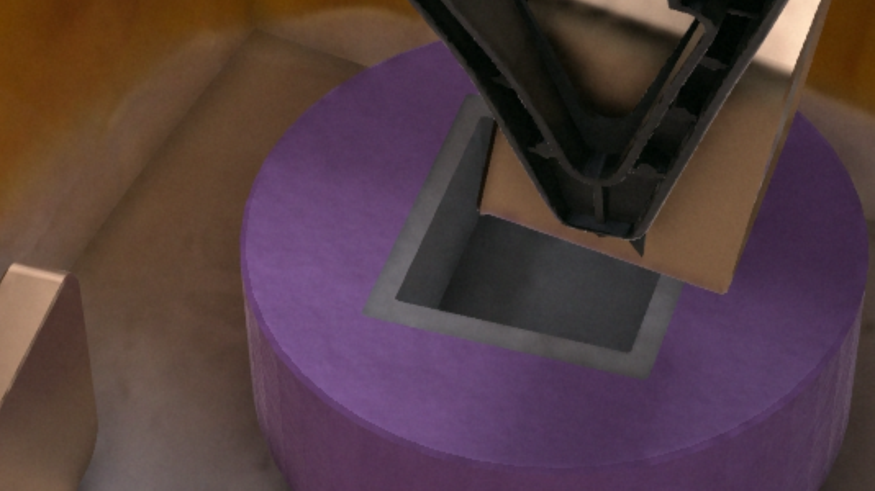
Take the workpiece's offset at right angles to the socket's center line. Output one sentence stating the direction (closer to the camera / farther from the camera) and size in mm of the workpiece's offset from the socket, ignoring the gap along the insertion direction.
The workpiece is 20.0 mm closer to the camera.
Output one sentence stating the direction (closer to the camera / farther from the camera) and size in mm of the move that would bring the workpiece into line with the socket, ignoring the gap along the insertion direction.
Move it 20.0 mm farther from the camera.
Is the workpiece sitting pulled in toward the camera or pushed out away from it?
Pulled in toward the camera, 20.0 mm.
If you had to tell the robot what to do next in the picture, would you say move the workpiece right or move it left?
I'd say move it left.
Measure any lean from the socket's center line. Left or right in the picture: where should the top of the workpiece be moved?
Left
